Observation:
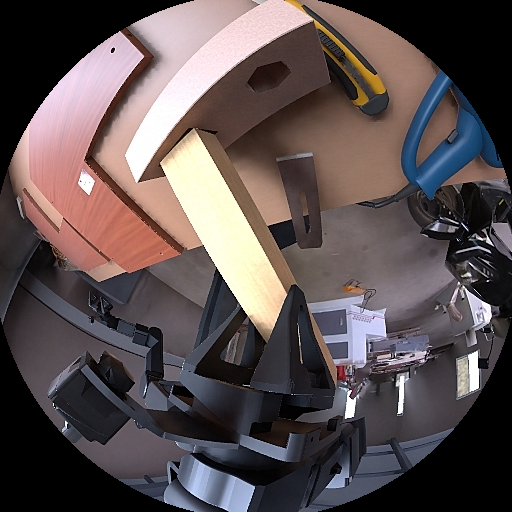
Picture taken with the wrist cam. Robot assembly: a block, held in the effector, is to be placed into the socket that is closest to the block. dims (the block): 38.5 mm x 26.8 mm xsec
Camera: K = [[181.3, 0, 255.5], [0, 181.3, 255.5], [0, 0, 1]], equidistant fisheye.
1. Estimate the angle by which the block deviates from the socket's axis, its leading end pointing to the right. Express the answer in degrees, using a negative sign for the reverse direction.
0
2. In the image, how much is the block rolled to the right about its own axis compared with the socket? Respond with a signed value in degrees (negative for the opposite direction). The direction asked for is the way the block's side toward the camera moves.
9
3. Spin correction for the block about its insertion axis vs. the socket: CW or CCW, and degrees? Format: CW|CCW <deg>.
CCW 9
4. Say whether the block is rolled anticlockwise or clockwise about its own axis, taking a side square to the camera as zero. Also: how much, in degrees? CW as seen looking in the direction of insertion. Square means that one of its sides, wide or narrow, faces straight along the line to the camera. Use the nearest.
30° anticlockwise
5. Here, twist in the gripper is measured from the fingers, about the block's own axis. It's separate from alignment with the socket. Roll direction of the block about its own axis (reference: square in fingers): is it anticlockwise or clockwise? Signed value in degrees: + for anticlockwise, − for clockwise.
-9
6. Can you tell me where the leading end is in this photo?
(187, 147)
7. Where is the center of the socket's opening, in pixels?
(187, 148)
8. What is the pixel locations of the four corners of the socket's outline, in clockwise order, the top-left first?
(188, 127), (218, 131), (186, 163), (157, 166)
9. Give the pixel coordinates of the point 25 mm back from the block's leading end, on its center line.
(201, 173)
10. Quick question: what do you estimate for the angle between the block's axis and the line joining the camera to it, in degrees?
61
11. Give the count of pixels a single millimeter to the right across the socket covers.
1.3
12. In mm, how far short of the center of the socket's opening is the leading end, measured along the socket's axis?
0.6 mm
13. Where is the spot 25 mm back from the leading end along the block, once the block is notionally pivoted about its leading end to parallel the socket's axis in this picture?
(201, 173)
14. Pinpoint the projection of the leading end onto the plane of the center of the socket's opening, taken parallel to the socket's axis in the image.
(186, 146)
